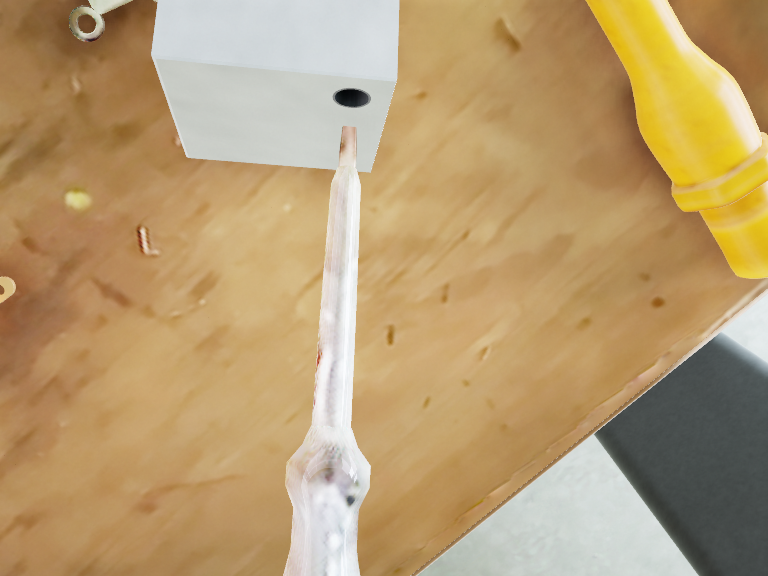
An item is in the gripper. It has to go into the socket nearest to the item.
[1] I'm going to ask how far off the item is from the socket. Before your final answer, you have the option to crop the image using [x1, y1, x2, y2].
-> [200, 0, 490, 290]
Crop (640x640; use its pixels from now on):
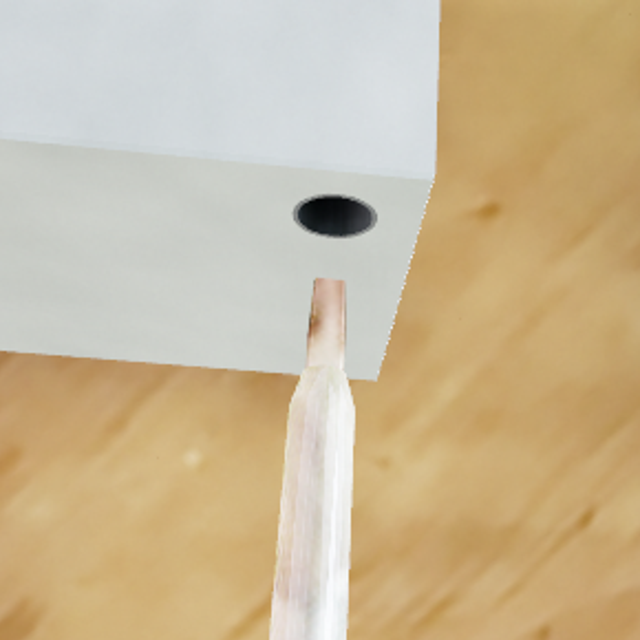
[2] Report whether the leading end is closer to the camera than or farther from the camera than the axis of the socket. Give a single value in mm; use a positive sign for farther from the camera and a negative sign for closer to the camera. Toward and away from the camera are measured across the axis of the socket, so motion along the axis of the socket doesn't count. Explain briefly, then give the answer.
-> Leading end at [330, 280], socket at [334, 216]
Gap along the axis ≈ 9.0 mm
Pushed straight in, it lands at [334, 183]
Its miss has a component of 32.7 px closer to the camera
Scale that way ≈ 5.93 px/mm
Offset = 32.7 / 5.93 = 5.5 mm
So: -5.5
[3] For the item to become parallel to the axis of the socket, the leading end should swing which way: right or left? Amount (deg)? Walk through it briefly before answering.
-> Leading end at [330, 280]
20 mm back along its center line: [316, 506]
If it were straight, that would be at [319, 506]
The difference has a component of 3.7 px left
At about 12.44 px/mm, that's 3.7 / 12.44 = 0.3 mm
Its tail end leans asin(0.3 / 20) = 1° that way, so its leading end points right
So: Left, 1°
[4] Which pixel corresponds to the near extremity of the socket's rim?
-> [335, 196]
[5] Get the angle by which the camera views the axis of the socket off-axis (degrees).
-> 61°
